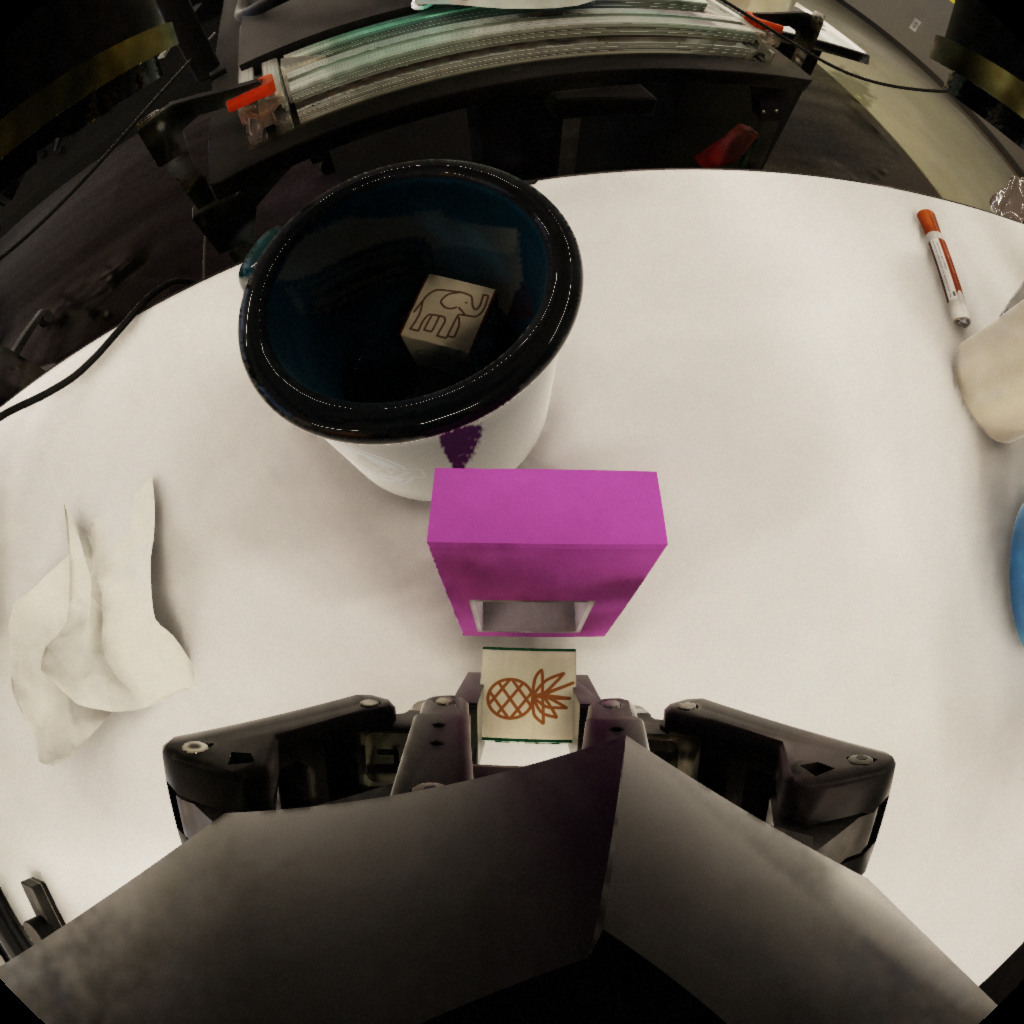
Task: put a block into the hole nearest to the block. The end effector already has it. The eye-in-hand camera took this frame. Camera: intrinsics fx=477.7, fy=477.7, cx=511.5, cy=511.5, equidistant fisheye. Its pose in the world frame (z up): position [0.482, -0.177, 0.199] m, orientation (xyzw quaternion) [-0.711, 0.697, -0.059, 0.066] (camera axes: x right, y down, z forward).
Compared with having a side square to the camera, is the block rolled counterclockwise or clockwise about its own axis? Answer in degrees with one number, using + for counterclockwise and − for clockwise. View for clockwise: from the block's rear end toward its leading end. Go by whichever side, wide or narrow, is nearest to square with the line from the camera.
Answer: +1

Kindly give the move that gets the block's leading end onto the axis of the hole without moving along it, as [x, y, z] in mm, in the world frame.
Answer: [4.0, 0.2, 11.6]

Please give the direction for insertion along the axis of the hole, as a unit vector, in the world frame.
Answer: [0.95, 0.01, -0.32]

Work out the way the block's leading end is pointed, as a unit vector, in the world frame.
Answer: [0.95, -0.02, -0.32]

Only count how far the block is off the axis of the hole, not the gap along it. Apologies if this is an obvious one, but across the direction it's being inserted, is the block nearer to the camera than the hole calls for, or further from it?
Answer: further

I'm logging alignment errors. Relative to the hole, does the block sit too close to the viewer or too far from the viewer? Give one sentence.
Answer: It sits too far from the viewer.

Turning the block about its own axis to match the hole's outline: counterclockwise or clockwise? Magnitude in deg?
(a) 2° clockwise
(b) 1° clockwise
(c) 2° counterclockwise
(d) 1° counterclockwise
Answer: a

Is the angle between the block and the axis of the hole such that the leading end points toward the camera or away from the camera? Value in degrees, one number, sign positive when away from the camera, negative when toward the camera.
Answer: 0
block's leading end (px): (529, 657)
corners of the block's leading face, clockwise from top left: (482, 646), (576, 648), (569, 665), (490, 663)
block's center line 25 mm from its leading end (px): (527, 729)
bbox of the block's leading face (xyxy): [482, 646, 576, 665]
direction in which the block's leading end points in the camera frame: [0.04, -0.88, 0.48]
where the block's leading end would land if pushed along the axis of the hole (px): (529, 628)
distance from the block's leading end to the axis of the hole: 12.2 mm
